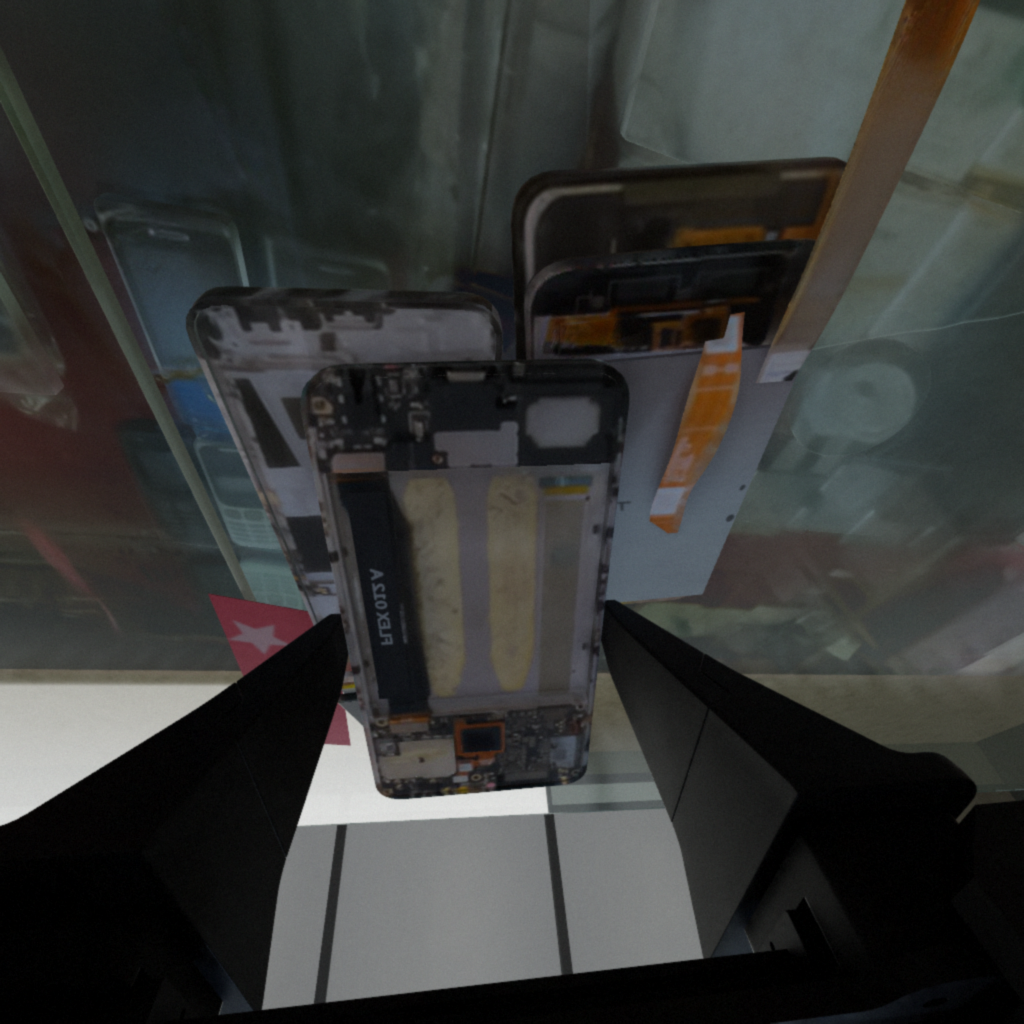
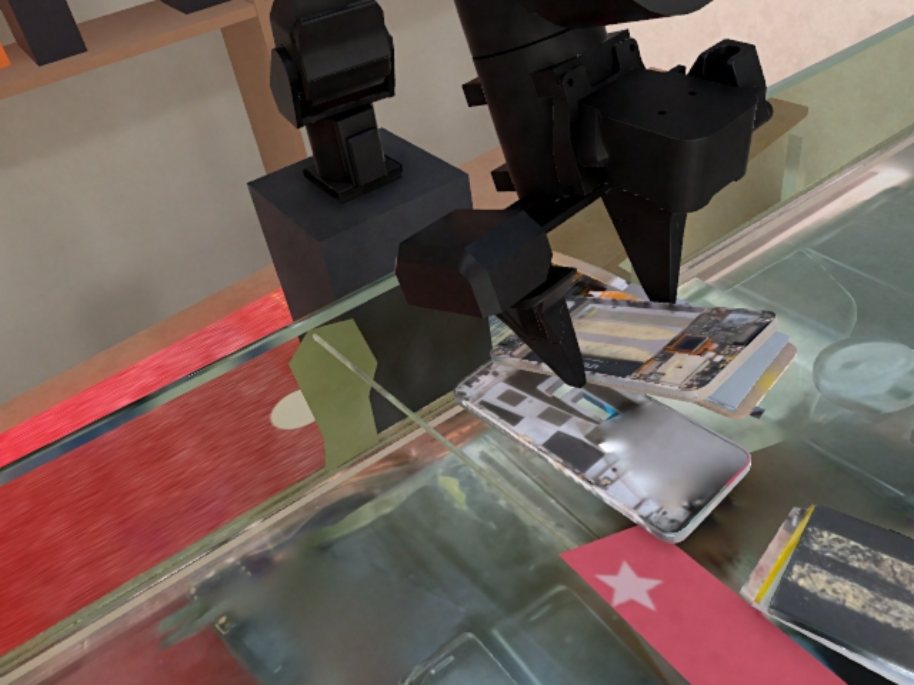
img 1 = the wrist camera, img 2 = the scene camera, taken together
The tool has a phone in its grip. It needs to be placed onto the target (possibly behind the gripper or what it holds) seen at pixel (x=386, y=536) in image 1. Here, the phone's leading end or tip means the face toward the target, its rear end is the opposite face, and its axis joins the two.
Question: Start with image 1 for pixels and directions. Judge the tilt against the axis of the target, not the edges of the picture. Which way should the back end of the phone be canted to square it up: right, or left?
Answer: It should be canted right.

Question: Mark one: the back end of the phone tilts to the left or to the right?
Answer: left

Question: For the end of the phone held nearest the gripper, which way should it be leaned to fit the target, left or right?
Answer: right

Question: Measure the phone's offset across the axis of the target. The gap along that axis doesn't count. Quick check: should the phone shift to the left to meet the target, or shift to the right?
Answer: It should shift to the left.

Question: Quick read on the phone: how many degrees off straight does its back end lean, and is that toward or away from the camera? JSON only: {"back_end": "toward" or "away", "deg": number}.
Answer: {"back_end": "toward", "deg": 19.1}

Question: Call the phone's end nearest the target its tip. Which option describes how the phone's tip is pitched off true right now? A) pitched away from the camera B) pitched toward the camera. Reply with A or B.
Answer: A

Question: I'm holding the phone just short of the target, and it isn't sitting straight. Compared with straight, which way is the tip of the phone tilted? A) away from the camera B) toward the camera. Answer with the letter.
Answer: A

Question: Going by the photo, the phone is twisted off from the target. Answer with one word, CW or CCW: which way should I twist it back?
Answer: CW

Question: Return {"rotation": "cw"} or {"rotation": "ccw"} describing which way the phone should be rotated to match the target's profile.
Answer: {"rotation": "cw"}

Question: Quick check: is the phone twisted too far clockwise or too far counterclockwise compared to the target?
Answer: counterclockwise
